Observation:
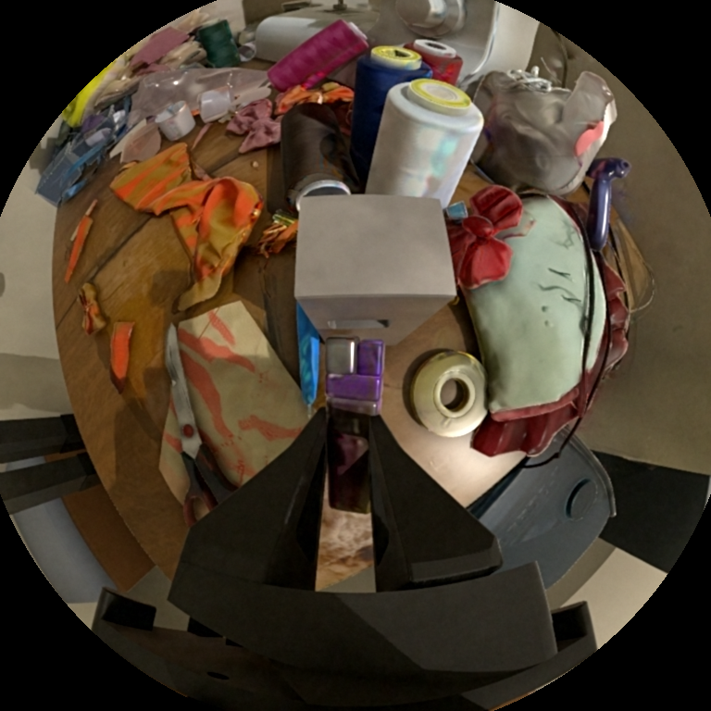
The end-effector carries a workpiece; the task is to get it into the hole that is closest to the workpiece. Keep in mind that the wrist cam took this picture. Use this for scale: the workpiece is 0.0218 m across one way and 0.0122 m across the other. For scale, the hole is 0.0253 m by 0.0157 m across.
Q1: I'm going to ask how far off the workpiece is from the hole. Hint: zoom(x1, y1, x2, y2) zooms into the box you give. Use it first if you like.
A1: zoom(210, 260, 540, 590)
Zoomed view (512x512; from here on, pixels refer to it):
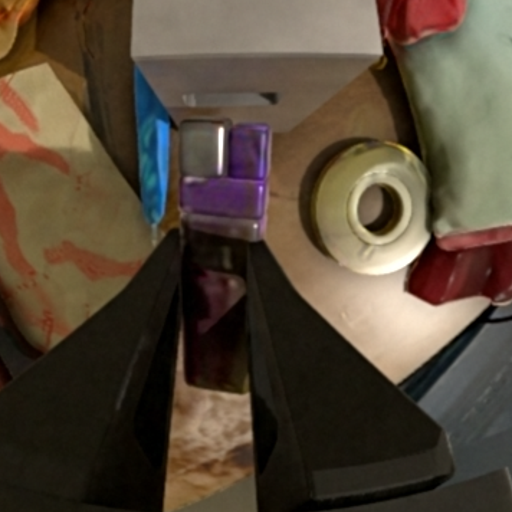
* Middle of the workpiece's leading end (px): (225, 118)
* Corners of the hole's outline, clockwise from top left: (181, 94), (285, 92), (276, 105), (186, 107)
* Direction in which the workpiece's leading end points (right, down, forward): [0.03, -0.99, -0.17]
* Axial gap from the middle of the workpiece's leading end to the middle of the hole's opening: 5.8 mm
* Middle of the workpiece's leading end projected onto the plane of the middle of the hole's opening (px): (224, 95)

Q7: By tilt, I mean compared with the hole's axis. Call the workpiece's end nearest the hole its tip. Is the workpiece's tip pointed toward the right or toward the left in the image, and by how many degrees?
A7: Toward the right, 3.3°

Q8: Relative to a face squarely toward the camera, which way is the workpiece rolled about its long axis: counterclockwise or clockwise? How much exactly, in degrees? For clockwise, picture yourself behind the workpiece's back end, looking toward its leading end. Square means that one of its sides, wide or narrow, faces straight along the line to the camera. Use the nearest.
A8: Counterclockwise, 11.0°

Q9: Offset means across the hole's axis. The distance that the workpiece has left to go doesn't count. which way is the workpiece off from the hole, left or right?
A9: left

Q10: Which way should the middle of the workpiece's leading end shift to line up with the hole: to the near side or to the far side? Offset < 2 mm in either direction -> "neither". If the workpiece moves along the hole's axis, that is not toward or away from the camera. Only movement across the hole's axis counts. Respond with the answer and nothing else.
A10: Far side

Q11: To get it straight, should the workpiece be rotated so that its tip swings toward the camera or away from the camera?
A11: Away from the camera

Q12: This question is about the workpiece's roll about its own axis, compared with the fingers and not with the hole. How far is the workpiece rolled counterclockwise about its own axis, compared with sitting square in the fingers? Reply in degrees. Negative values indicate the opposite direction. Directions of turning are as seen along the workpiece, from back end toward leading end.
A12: 11.3

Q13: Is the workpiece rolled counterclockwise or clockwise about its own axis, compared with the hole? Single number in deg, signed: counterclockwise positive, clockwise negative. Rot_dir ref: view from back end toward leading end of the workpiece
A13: 12.1

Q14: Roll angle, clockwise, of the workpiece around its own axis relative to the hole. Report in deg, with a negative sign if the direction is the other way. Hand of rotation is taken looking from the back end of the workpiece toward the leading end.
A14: -12.1
